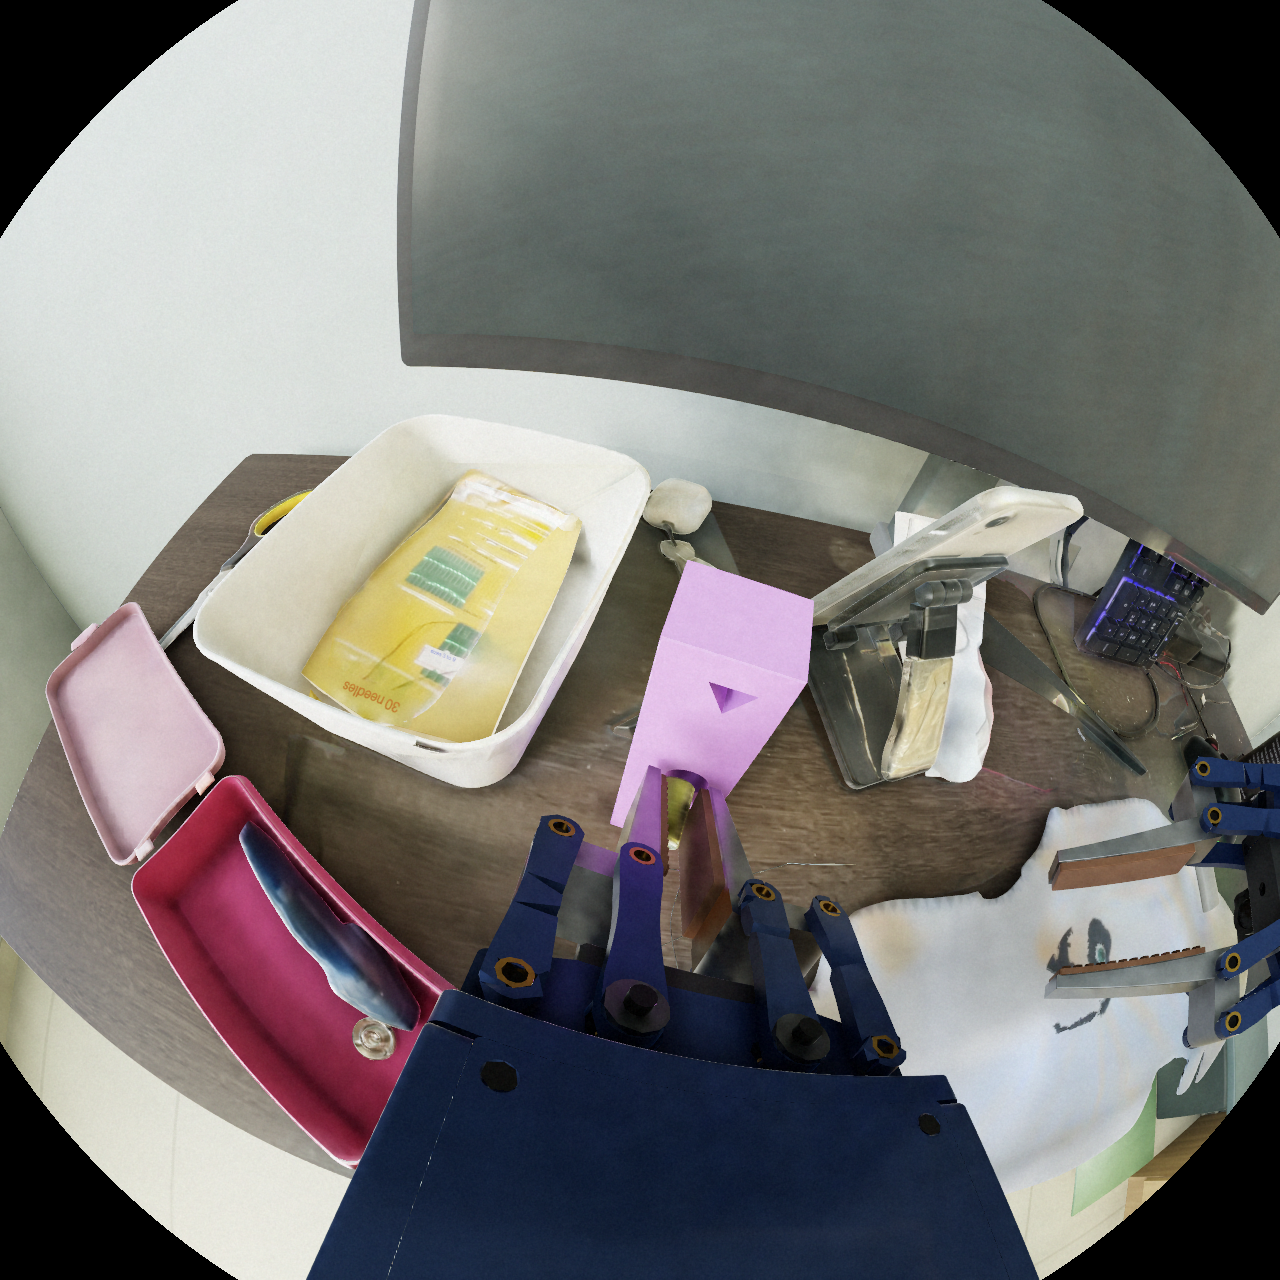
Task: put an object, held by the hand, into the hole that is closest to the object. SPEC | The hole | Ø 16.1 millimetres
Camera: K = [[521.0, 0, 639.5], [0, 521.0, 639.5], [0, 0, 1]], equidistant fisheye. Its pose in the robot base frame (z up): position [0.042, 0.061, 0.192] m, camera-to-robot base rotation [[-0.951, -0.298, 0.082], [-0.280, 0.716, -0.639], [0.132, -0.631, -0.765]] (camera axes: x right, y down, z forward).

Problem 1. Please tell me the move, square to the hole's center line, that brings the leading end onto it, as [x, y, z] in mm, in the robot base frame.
[-2.8, 0.0, -0.1]
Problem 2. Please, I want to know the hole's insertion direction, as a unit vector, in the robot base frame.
[0.00, -1.00, 0.00]
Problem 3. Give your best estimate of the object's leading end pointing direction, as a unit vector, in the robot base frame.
[0.01, -0.99, 0.11]
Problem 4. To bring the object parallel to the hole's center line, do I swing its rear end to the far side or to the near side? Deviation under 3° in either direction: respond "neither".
Near side
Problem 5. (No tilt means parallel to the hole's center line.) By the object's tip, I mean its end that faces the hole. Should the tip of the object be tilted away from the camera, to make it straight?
Yes
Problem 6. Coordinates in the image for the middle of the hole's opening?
[686, 781]
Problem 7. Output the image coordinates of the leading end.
[677, 783]
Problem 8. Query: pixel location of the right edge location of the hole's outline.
[708, 787]
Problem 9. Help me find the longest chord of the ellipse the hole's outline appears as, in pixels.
46 px
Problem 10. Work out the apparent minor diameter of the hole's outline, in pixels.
20 px
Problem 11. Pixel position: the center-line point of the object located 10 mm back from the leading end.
[670, 809]
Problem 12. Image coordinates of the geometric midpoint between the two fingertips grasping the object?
[673, 809]
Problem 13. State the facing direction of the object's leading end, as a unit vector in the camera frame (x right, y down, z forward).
[0.28, -0.79, 0.55]
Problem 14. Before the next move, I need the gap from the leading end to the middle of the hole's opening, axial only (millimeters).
2 mm
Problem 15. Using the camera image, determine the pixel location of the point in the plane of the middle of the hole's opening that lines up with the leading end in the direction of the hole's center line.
[678, 778]
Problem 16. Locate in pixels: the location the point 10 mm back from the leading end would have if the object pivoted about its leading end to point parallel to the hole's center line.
[670, 808]
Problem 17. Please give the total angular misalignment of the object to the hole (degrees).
7°
